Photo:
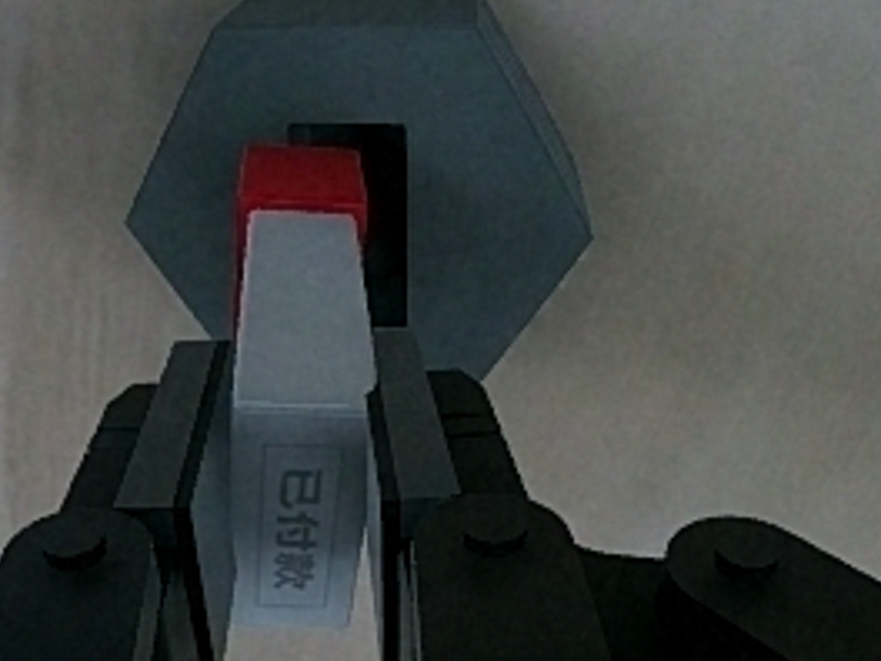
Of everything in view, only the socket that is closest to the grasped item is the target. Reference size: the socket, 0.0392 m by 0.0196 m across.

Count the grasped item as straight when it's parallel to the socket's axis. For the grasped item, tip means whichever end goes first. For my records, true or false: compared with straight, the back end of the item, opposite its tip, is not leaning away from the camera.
True

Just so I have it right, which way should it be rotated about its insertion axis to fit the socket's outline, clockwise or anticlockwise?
Anticlockwise

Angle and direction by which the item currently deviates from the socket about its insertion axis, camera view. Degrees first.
7° clockwise

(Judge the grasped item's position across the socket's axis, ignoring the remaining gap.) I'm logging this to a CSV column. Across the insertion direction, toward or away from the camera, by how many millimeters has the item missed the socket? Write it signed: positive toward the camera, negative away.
-4.0

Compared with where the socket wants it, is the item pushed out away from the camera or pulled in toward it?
Pushed out

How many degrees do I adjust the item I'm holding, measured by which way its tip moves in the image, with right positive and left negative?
10°

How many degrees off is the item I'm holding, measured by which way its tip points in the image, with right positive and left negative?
-10°

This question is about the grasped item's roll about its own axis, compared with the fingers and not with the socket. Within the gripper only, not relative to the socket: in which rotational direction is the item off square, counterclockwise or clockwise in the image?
Clockwise

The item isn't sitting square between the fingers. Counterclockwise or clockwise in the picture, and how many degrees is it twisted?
Clockwise, 7°

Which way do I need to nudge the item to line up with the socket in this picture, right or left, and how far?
Right, 7.9 mm
